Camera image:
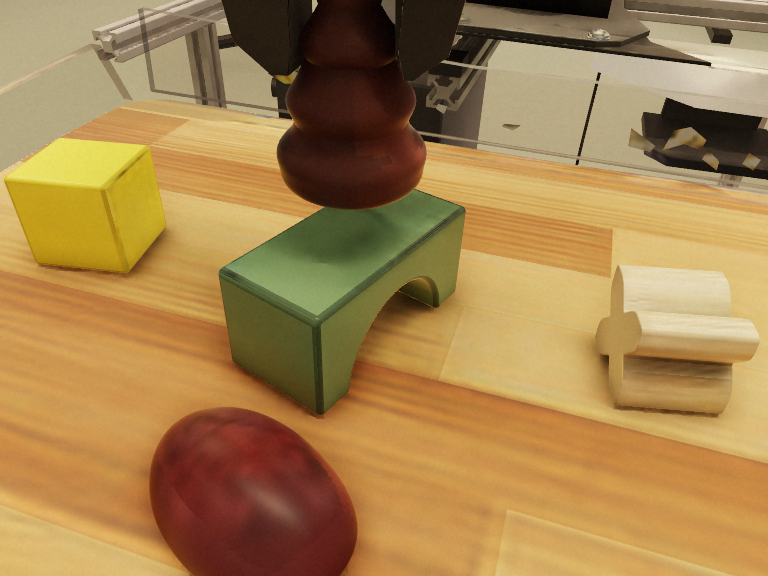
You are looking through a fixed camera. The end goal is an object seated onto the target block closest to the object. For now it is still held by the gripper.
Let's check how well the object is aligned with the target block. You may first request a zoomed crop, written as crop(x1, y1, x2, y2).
crop(60, 0, 530, 470)
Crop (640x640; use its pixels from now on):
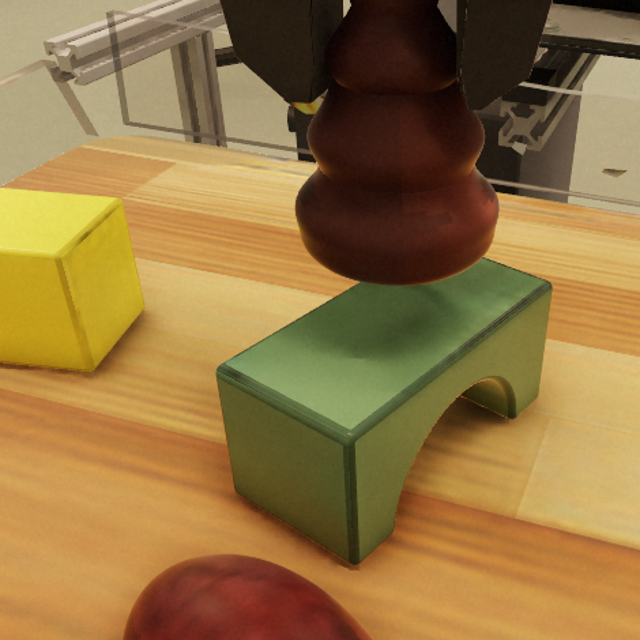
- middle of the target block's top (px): (398, 319)
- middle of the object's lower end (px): (398, 248)
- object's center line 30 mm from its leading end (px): (395, 66)
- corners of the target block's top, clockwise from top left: (210, 365), (433, 235), (557, 280), (349, 440)
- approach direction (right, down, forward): [-0.03, 0.80, 0.60]
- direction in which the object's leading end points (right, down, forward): [-0.02, 0.79, 0.61]
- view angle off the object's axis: 62 degrees
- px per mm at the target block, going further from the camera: 3.0
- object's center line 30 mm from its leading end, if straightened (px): (397, 65)
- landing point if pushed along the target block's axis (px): (398, 312)
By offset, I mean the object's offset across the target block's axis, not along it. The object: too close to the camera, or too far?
Too far
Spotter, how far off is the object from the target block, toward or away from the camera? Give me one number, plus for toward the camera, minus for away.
-2.2 mm
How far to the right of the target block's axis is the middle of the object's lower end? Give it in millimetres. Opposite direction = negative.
-0.1
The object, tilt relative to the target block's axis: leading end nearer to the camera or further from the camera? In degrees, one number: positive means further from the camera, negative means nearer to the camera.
0
